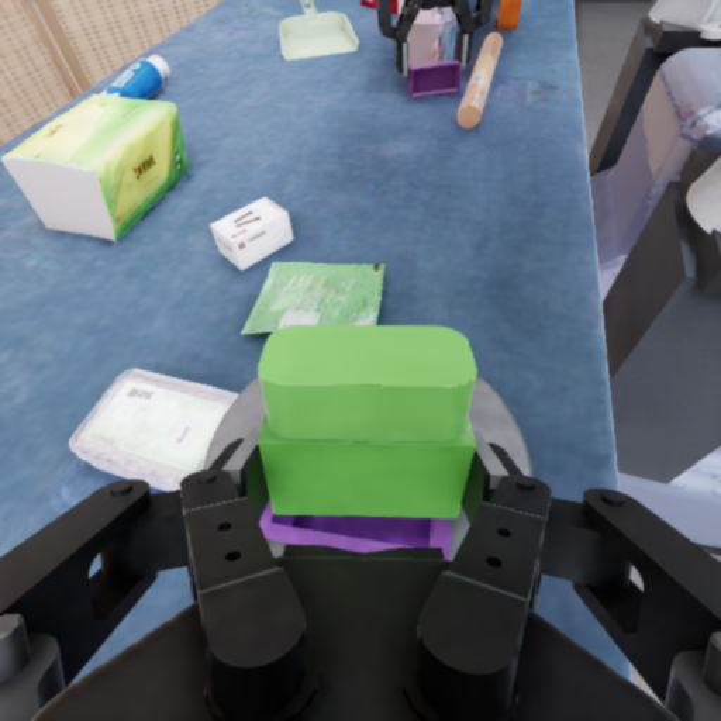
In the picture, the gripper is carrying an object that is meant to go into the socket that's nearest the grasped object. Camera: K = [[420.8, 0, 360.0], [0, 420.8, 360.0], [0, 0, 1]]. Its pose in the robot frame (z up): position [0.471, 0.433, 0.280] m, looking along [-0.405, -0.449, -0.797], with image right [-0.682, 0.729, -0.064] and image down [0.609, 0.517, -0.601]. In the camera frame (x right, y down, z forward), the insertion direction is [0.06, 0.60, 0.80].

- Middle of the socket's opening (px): x=363, y=459
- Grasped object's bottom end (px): x=366, y=445
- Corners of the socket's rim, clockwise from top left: x=309, y=389, x=442, y=404, x=433, y=550, x=270, y=523
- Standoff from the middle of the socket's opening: 22 mm
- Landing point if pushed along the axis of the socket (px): x=369, y=467
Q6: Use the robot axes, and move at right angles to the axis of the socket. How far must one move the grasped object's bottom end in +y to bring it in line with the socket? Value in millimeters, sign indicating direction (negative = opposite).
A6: -5
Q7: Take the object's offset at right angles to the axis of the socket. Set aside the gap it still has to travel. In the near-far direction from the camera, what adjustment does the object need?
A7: Move it farther from the camera.
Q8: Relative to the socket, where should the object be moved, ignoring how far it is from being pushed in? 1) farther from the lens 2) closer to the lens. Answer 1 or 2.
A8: 1
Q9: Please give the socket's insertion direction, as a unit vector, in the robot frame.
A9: [0.00, 0.00, -1.00]
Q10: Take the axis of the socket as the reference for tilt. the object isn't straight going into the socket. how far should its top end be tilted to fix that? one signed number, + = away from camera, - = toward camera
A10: -14.8°
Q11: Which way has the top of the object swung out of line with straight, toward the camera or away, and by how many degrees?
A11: Away from the camera, 14.8°
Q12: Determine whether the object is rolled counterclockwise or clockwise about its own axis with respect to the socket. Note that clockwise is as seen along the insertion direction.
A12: Counterclockwise
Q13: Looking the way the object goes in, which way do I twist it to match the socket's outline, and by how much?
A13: Clockwise, 8.9°
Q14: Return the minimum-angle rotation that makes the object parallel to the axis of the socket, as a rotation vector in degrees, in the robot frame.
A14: [-8, 13, 0]
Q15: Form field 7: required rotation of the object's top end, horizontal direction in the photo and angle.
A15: Left, 5.0°
